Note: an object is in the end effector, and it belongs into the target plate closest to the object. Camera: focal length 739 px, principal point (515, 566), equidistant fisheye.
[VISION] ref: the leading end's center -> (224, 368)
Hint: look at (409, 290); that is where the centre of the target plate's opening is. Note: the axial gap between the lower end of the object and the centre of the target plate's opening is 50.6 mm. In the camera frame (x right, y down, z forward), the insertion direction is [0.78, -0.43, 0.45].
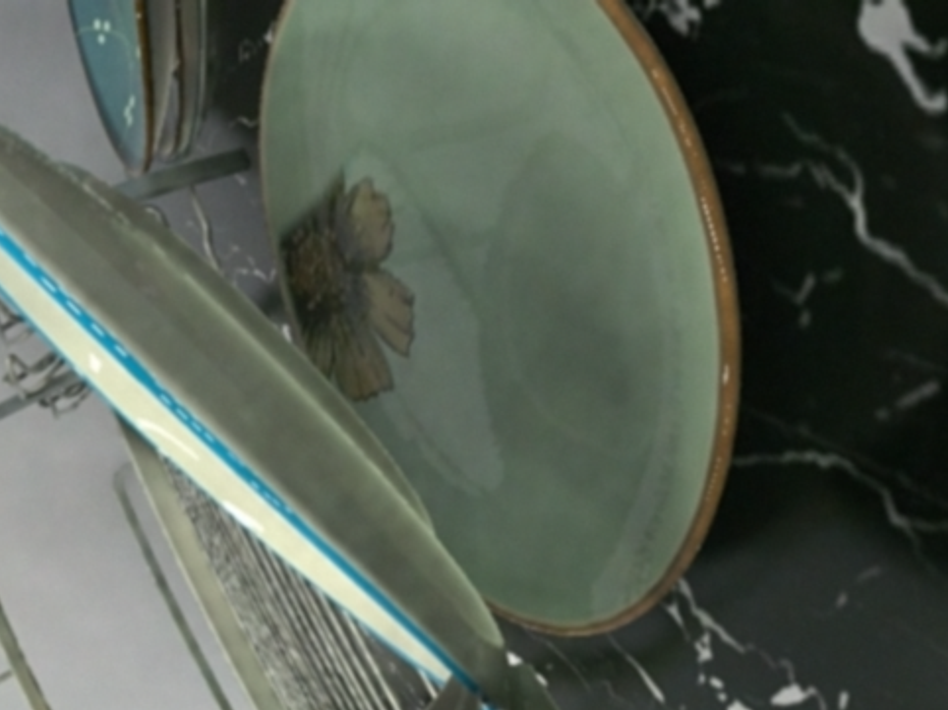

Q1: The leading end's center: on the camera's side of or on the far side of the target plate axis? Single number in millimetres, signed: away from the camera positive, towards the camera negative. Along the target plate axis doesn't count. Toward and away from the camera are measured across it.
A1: 8
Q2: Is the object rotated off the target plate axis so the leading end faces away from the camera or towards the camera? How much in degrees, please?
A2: 3 degrees towards
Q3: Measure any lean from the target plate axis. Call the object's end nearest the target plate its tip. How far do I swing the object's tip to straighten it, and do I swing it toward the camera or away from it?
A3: 3°, away from the camera
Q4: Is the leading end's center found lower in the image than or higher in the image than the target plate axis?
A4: Lower
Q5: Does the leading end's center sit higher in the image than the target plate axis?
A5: No
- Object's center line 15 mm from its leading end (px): (182, 413)
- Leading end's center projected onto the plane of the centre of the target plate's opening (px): (399, 305)
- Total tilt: 25 degrees
